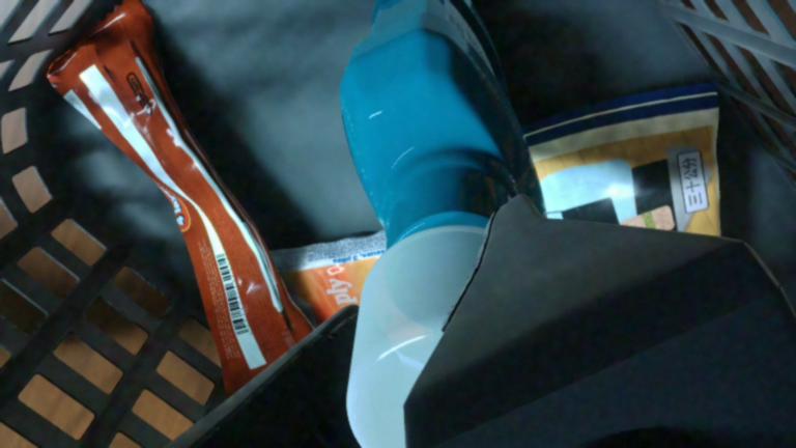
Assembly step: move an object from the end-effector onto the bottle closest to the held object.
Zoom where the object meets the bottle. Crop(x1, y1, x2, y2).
crop(290, 110, 590, 410)
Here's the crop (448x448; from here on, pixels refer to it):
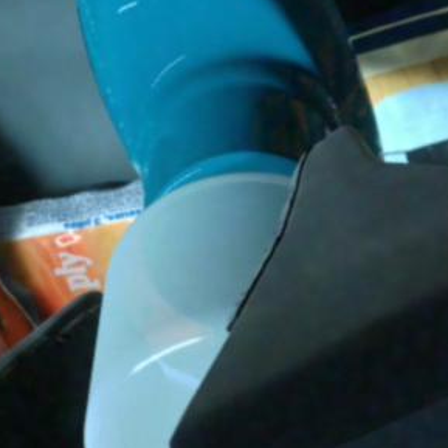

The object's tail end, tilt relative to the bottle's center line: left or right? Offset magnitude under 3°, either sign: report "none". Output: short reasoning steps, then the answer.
Leading end at (246, 290)
10 mm back along its center line: (250, 345)
If it were straight, that would be at (248, 342)
The difference has a component of 1.9 px right
At about 9.22 px/mm, that's 1.9 / 9.22 = 0.2 mm
Its tail end leans asin(0.2 / 10) = 1° that way, so its leading end points left
Answer: none

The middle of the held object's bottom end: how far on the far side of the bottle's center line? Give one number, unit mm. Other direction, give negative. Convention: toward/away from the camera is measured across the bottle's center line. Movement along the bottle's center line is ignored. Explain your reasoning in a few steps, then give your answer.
Leading end at (246, 290), bottle at (246, 251)
Gap along the axis ≈ 5.0 mm
Pushed straight on, it lands at (245, 267)
Its miss has a component of 15.9 px away from the camera
Scale that way ≈ 7.01 px/mm
Offset = 15.9 / 7.01 = 2.3 mm
Answer: 2.3

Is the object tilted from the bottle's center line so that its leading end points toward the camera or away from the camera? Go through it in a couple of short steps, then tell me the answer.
If it were straight, the object would be seen about 34° from end-on
It's seen about 37° from end-on
Its tail end leans 37 - 34 = 3° away from the camera, so its leading end points toward the camera
Answer: toward
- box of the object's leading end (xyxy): [105, 168, 387, 396]
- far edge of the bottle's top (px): (249, 338)
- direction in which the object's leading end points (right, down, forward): [0.03, -0.50, 0.87]
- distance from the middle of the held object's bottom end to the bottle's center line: 2.3 mm
